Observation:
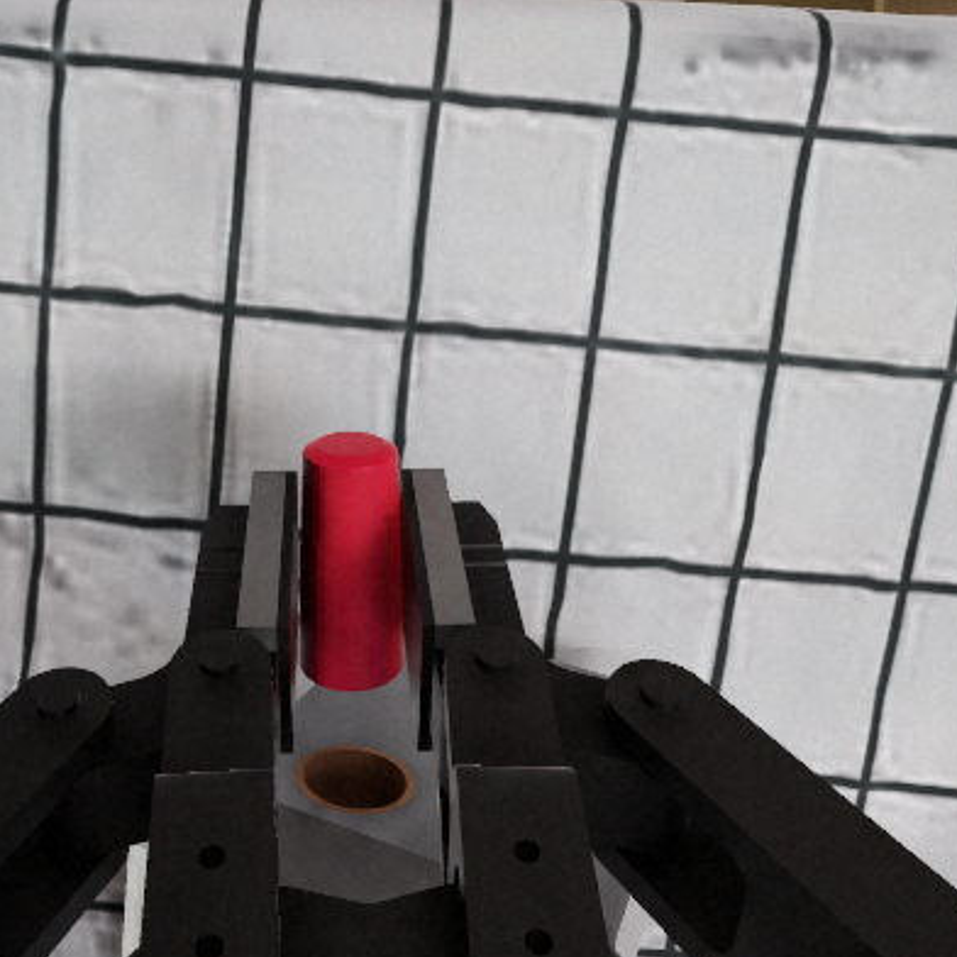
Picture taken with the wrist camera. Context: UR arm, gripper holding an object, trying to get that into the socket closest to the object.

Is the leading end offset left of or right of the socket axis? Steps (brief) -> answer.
Leading end at (351, 663), socket at (355, 778)
Gap along the axis ≈ 23.0 mm
Pushed straight in, it lands at (338, 796)
Its miss has a component of 15.1 px left
Scale that way ≈ 6.17 px/mm
Offset = 15.1 / 6.17 = 2.4 mm
So: left

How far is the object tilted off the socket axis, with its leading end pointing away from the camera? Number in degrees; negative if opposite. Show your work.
If it were straight, the object would be seen about 64° from end-on
It's seen about 57° from end-on
Its tail end leans 64 - 57 = 7° toward the camera, so its leading end points away from the camera
So: 7

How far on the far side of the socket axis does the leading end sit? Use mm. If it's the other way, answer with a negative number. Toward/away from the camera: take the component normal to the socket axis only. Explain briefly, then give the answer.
Leading end at (351, 663), socket at (355, 778)
Gap along the axis ≈ 23.0 mm
Pushed straight in, it lands at (338, 796)
Its miss has a component of 20.1 px toward the camera
Scale that way ≈ 3.51 px/mm
Offset = 20.1 / 3.51 = 5.7 mm
So: -5.7

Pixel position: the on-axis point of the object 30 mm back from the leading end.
(350, 486)

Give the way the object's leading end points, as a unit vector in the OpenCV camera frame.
[0.01, 0.96, 0.29]

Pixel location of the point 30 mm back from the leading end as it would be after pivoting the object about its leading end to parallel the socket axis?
(369, 479)

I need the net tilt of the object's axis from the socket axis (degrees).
8°
